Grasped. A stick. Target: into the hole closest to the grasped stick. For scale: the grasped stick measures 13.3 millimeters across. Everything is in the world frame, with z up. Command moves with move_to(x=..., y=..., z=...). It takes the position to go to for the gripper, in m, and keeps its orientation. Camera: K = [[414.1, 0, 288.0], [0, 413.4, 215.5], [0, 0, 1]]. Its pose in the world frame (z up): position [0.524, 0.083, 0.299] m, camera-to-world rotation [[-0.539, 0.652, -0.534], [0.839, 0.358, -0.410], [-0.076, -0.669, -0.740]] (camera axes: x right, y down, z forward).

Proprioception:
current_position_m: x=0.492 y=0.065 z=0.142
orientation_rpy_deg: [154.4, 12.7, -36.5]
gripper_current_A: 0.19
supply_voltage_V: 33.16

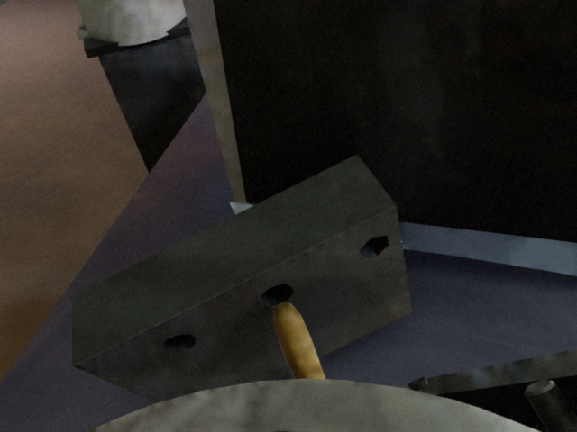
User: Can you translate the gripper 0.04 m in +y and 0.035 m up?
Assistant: move_to(x=0.492, y=0.105, z=0.177)
